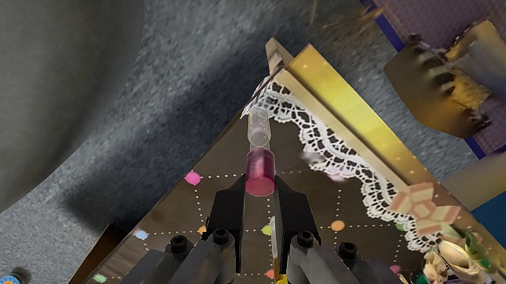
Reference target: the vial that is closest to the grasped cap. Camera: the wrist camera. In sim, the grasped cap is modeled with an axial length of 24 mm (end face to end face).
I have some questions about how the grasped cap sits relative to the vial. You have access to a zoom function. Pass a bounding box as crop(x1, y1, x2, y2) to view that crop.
crop(200, 110, 300, 210)
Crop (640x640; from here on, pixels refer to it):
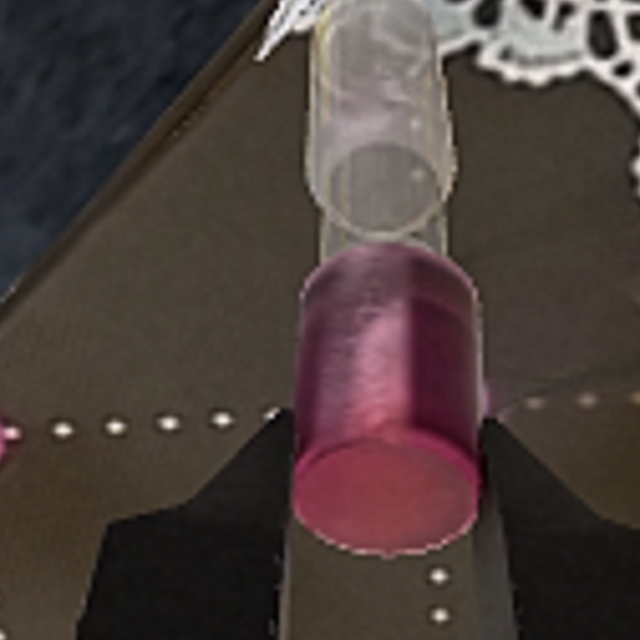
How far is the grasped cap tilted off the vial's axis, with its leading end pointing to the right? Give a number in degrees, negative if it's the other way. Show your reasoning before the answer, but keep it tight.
Leading end at (389, 307)
20 mm back along its center line: (385, 469)
If it were straight, that would be at (393, 423)
The difference has a component of 9.3 px to the left
At about 11.8 px/mm, that's 9.3 / 11.8 = 0.8 mm
Its back end leans asin(0.8 / 20) = 2° that way, so its leading end points to the right
So: 2
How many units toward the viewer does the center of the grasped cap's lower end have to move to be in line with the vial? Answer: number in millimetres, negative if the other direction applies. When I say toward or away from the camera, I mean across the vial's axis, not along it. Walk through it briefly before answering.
Leading end at (389, 307), vial at (385, 289)
Gap along the axis ≈ 3.2 mm
Pushed straight on, it lands at (388, 290)
Its miss has a component of 1.2 px away from the viewer
Scale that way ≈ 9.05 px/mm
Offset = 1.2 / 9.05 = 0.1 mm
So: 0.1
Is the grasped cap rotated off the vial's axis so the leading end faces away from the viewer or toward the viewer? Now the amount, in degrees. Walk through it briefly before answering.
If it were straight, the grasped cap would be seen about 30° from end-on
It's seen about 44° from end-on
Its back end leans 44 - 30 = 14° away from the viewer, so its leading end points toward the viewer
So: toward, 14°
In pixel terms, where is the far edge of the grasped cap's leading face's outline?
(392, 368)
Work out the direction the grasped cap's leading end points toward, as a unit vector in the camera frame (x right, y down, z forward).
[0.04, -0.66, 0.75]
